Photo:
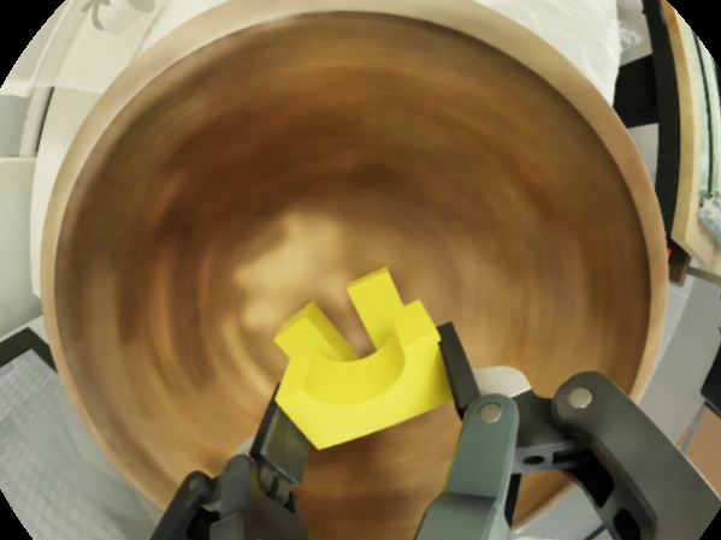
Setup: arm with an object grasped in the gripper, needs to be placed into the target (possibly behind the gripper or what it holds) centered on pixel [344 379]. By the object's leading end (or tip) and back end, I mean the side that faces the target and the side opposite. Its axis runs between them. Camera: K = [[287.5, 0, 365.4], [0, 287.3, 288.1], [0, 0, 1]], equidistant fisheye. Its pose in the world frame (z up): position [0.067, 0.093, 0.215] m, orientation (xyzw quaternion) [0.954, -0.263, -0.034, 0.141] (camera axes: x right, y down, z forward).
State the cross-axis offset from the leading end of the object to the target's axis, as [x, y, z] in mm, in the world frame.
[-18.0, -8.8, 0.0]
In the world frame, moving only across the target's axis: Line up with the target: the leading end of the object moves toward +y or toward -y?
-y
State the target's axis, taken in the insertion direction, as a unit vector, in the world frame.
[0.00, 0.00, -1.00]
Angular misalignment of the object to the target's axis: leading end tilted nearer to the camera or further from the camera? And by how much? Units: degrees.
Nearer, 1.0 deg
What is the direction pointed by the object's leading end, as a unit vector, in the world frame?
[-0.01, 0.03, -1.00]
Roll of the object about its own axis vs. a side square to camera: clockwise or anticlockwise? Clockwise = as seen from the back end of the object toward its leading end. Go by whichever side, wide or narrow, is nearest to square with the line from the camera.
Anticlockwise
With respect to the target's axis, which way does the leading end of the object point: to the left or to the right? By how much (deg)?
Left, 1.1 deg
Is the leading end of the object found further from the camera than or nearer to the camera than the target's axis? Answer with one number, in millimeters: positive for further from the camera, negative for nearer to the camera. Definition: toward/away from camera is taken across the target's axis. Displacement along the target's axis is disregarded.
-17
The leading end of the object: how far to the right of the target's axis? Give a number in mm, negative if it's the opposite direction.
10
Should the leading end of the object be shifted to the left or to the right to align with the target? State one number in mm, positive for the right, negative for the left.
-10
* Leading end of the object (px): [367, 357]
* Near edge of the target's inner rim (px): [356, 90]
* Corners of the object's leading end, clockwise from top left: [290, 358], [418, 298], [443, 354], [324, 404]
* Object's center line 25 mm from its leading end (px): [369, 394]
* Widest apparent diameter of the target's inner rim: 452 px
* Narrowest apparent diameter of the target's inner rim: 416 px
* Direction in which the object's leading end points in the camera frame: [-0.03, -0.31, 0.95]
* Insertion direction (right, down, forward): [-0.01, -0.29, 0.96]
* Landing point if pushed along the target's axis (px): [367, 349]
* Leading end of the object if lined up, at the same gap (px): [343, 388]
